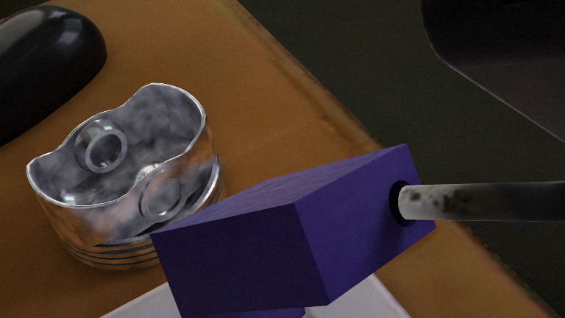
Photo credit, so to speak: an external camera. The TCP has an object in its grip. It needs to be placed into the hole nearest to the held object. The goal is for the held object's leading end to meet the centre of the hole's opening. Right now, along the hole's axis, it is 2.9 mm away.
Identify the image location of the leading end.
(407, 202)
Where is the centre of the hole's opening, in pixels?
(404, 203)
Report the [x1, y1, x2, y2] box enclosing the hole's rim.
[388, 180, 419, 227]
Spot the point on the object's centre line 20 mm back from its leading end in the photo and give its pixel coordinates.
(475, 201)
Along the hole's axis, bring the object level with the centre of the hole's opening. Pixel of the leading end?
(398, 204)
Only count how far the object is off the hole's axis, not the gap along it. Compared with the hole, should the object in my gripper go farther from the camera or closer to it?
It should go farther from the camera.
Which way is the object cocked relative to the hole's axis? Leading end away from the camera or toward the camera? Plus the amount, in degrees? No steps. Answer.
1.2° toward
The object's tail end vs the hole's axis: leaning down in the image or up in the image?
Down
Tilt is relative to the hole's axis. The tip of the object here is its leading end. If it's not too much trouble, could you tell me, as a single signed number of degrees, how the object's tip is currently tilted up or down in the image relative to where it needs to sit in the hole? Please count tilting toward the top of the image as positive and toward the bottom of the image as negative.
+8.4°
